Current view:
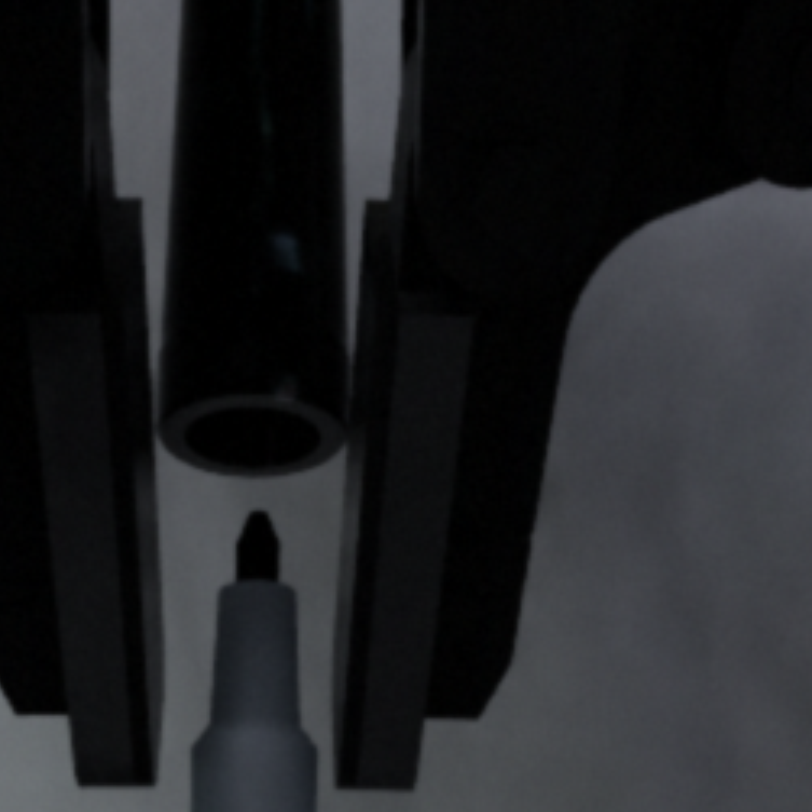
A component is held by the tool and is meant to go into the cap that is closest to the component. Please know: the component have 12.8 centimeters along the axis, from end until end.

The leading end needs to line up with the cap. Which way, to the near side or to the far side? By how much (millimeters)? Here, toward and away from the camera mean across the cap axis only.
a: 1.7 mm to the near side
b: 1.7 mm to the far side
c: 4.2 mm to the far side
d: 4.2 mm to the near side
a
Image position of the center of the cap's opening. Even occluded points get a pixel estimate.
(252, 438)
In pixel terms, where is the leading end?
(258, 512)
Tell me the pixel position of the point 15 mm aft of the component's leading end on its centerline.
(255, 695)
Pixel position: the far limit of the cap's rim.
(251, 467)
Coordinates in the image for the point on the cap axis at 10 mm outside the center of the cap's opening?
(249, 563)
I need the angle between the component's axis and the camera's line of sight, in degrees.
70
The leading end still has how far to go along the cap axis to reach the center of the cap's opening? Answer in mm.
5.3 mm
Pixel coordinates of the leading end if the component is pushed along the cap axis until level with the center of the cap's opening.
(260, 447)
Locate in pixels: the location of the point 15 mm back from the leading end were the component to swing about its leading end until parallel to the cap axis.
(254, 694)
